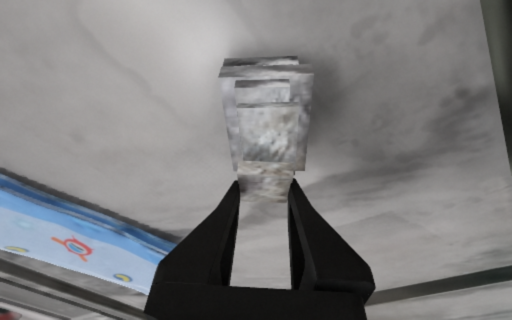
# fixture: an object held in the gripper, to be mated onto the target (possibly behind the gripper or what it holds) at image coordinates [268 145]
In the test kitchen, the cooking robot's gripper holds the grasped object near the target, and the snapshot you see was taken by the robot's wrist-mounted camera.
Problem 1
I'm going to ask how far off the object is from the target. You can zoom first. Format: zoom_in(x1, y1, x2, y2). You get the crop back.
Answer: zoom_in(170, 60, 370, 260)
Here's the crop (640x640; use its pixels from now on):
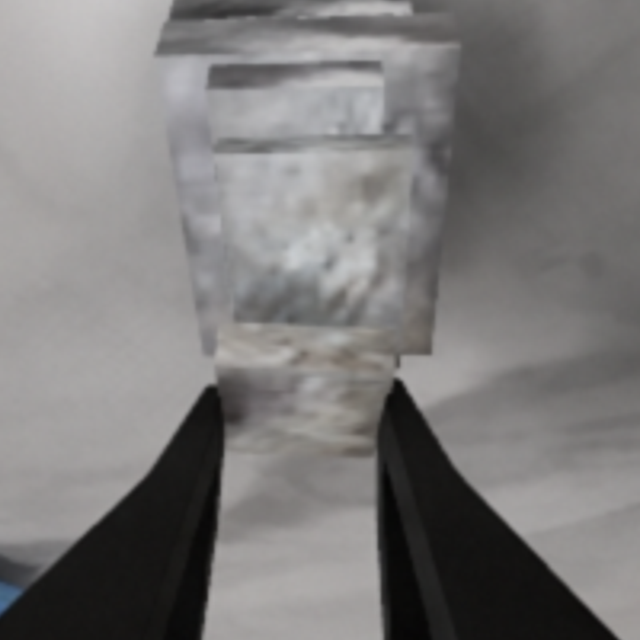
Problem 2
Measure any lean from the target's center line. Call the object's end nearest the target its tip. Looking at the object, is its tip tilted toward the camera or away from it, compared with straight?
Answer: toward
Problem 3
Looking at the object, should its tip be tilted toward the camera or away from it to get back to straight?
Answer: away
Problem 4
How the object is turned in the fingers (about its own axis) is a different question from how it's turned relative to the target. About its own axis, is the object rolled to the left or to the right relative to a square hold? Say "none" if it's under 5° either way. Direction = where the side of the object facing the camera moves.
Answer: none
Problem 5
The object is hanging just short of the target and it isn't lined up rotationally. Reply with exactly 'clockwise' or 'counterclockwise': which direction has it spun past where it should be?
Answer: clockwise
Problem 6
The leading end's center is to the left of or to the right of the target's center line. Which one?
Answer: left
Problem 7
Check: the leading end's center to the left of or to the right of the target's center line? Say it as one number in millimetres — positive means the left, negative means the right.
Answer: +2.1
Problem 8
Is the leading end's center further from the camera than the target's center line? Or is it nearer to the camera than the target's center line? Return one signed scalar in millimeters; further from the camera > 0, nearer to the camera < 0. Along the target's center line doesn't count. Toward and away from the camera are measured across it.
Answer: +17.5
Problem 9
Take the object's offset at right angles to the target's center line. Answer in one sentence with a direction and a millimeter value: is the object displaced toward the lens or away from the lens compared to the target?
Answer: It is displaced 17.5 mm away from the lens.
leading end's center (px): (302, 375)
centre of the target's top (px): (316, 272)
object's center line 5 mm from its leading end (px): (302, 399)
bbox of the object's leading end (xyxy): [218, 321, 394, 420]
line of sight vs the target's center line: 41.8°
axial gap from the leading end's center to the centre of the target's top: 9.5 mm
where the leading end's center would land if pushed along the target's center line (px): (303, 339)
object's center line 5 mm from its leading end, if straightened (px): (302, 395)
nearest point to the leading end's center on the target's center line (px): (316, 308)
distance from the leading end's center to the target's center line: 17.7 mm
